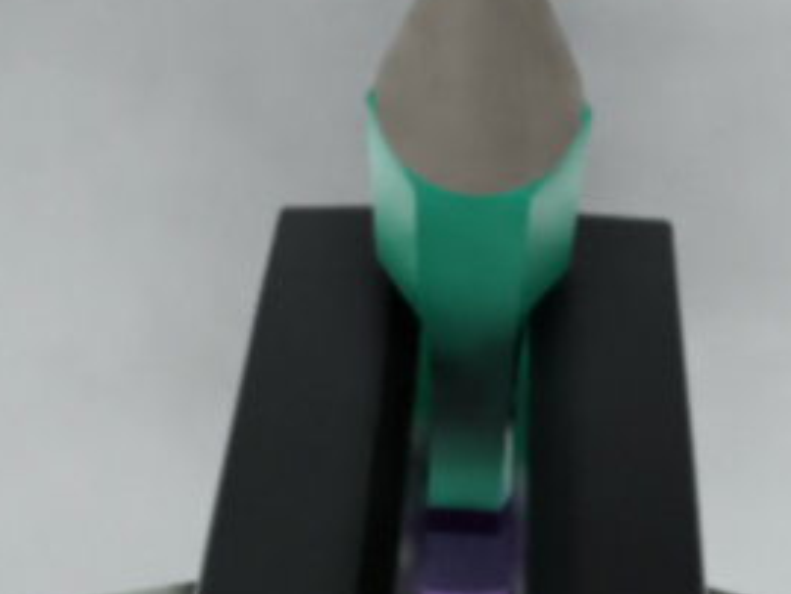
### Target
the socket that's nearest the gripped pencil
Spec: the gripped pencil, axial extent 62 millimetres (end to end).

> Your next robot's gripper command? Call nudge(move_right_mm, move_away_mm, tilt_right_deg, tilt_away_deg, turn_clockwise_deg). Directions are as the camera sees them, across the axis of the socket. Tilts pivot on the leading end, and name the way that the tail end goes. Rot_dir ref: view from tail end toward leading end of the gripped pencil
nudge(-0.1, -0.5, 0, 19, 0)
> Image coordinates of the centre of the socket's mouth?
(462, 473)
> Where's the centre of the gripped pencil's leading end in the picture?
(465, 448)
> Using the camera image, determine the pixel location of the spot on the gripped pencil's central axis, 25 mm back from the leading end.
(471, 302)
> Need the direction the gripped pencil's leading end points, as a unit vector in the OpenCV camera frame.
[-0.08, 0.31, 0.95]
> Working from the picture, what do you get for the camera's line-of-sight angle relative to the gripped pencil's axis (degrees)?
16
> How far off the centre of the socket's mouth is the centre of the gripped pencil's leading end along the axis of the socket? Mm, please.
2 mm
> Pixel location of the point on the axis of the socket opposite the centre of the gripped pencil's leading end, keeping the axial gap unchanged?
(463, 455)
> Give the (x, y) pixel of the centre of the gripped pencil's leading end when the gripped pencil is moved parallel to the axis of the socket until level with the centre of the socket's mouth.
(464, 466)
